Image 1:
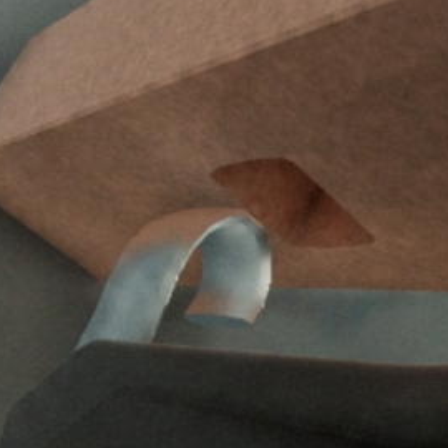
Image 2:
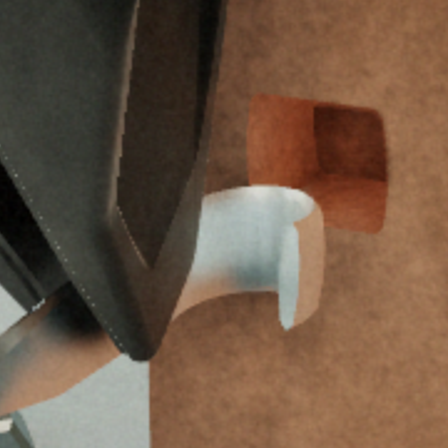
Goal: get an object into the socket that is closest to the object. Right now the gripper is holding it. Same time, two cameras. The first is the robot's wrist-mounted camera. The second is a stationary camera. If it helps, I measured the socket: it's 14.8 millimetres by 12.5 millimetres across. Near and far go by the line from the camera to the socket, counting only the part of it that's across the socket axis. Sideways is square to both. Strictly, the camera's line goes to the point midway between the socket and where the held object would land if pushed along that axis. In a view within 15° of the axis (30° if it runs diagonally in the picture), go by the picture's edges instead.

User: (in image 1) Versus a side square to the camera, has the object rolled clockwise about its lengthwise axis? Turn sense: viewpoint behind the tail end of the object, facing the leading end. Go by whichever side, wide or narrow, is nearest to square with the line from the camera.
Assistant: yes
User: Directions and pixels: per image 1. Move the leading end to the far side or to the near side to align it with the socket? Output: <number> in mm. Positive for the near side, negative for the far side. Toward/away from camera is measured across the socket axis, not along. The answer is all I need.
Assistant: 5.0
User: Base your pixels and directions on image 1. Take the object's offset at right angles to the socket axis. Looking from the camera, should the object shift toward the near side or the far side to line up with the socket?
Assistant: Near side
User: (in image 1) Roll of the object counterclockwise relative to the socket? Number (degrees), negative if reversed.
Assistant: -3.3
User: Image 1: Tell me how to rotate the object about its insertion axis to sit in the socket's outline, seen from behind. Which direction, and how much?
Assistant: Counterclockwise, 3.3 degrees
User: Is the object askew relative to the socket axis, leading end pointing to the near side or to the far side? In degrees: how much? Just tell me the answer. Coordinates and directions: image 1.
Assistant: 1.3 degrees to the far side
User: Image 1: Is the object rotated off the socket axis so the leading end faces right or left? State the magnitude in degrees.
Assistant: 0.9 degrees left
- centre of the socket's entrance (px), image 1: (289, 206)
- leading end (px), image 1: (225, 217)
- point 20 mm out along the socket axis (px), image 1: (204, 386)
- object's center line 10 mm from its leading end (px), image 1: (185, 298)
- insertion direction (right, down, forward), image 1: [0.45, -0.81, 0.37]
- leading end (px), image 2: (290, 238)
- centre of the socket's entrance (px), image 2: (316, 163)
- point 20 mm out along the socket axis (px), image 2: (219, 226)
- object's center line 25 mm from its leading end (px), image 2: (167, 314)
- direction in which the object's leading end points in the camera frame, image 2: [0.43, -0.23, 0.87]
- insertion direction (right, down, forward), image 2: [0.43, -0.26, 0.87]
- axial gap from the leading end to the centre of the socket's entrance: 2.1 mm
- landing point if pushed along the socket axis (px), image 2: (300, 231)
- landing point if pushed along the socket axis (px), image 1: (233, 201)
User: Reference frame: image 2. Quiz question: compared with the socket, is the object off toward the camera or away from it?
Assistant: Away from it
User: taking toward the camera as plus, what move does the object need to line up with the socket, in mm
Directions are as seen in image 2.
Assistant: +5.8 mm
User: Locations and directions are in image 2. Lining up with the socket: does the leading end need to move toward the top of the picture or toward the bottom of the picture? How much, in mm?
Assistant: 4.6 mm up
